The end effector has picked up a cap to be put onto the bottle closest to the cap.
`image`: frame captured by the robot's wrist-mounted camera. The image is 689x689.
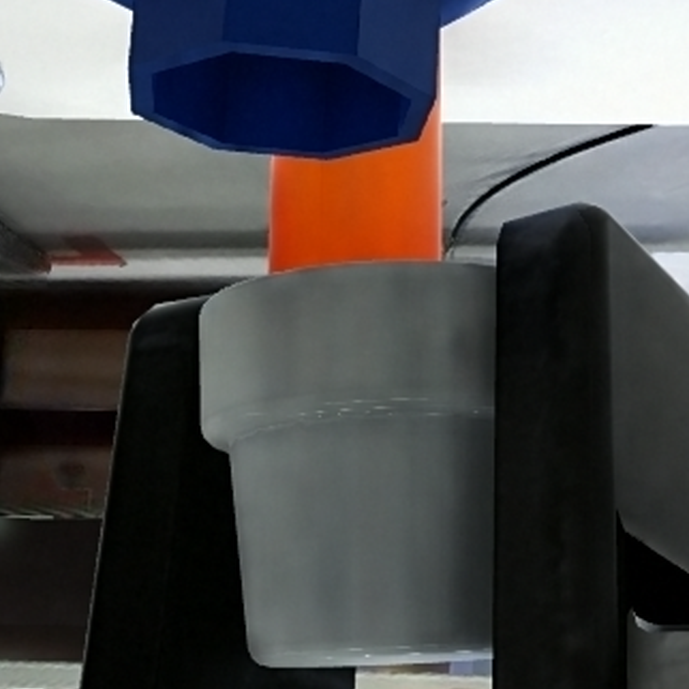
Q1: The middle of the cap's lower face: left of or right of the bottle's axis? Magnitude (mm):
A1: right, 7.5 mm

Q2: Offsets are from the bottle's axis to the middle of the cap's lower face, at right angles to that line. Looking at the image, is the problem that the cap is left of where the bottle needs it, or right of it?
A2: It's right of it.

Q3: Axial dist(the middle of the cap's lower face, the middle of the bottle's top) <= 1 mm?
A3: no

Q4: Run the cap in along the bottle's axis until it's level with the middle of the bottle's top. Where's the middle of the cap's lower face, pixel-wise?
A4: (391, 174)

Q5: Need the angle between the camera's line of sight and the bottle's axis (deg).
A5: 69 deg

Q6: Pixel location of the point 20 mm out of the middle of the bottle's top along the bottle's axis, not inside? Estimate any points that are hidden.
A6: (260, 423)

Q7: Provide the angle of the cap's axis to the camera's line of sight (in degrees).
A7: 77 deg

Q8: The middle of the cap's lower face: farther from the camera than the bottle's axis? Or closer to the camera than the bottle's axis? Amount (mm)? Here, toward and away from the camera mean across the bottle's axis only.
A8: farther, 11.2 mm

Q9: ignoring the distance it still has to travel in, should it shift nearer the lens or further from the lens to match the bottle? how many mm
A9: nearer the lens, 11.2 mm

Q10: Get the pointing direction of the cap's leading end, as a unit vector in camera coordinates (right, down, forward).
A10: [-0.04, -0.98, 0.20]

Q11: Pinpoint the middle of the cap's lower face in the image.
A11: (385, 305)

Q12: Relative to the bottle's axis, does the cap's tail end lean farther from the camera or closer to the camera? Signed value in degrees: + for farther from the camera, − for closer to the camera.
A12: 1

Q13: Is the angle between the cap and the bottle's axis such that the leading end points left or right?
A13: left

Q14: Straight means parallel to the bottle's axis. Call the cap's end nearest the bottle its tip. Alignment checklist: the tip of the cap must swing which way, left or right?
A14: right

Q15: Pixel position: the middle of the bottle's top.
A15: (280, 107)

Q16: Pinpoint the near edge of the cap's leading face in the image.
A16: (395, 257)

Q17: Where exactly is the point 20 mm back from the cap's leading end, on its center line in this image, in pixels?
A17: (394, 603)
